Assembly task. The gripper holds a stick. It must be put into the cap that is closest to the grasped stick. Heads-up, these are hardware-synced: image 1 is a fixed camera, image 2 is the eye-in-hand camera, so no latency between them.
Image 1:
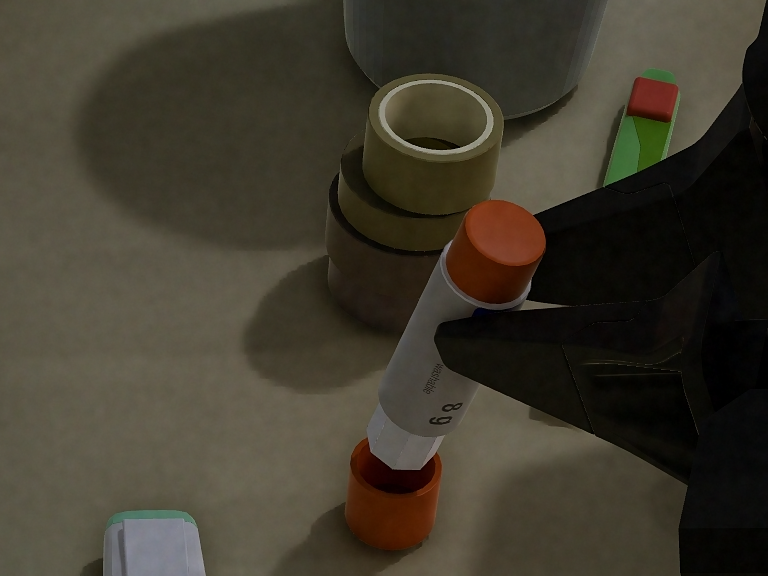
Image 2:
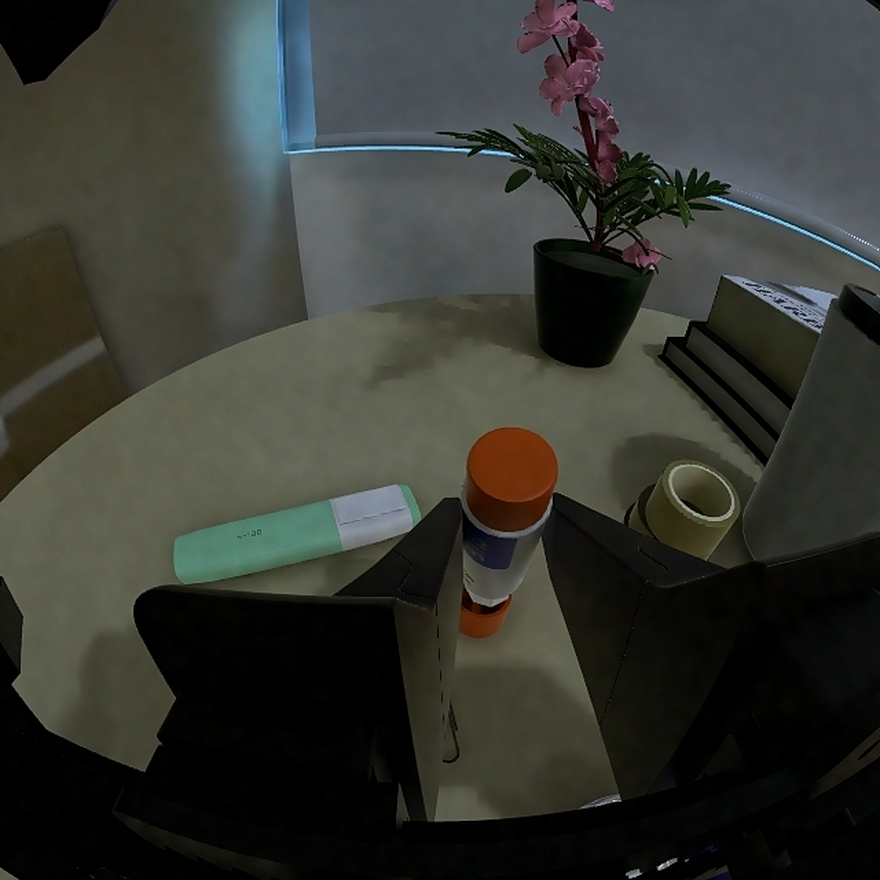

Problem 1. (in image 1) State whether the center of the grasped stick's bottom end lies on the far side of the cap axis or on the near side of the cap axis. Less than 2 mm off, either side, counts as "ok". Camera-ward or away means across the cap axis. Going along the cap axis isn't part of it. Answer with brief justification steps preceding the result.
Image 1: lower end at (400, 441), cap at (396, 464)
Image 2: lower end at (488, 584), cap at (482, 592)
Let g be the gap along the axis, d the offset away from image 1's camera, and s the offset to the right in image 1
s ≈ 0.3 mm
In image 1 it looks 5.5 mm out along the axis: 0.68 g + 0.74 d = 5.5
In image 2 it looks 1.5 mm across the axis (right is positive): 0.92 d + 0.39 s = 1.5
Solving: g = 6.5 mm, d = 1.5 mm
Answer: ok

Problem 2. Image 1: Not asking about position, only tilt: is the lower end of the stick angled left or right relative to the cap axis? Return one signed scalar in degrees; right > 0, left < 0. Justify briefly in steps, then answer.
Lower end at (400, 441)
50 mm back along its center line: (465, 311)
If it were straight, that would be at (420, 285)
The difference has a component of 47.9 px right
At about 4.61 px/mm, that's 47.9 / 4.61 = 10.4 mm
Its tail end leans asin(10.4 / 50) = 12° that way, so its lower end points left
Answer: -12

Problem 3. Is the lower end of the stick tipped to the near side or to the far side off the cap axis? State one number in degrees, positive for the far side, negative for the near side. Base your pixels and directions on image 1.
6

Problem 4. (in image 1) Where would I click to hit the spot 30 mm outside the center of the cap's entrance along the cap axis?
(407, 374)

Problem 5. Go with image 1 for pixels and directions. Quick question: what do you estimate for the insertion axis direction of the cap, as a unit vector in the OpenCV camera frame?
[-0.08, 0.72, 0.69]

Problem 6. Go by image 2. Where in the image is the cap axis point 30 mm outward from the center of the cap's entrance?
(493, 545)

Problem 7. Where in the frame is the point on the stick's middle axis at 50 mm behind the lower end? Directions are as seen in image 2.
(501, 523)

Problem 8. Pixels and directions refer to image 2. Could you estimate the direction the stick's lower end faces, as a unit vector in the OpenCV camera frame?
[0.04, 0.59, 0.80]

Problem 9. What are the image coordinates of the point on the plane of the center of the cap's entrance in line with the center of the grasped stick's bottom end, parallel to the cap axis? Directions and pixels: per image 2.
(486, 593)

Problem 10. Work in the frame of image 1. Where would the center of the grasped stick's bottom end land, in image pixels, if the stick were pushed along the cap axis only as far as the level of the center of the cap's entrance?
(398, 460)
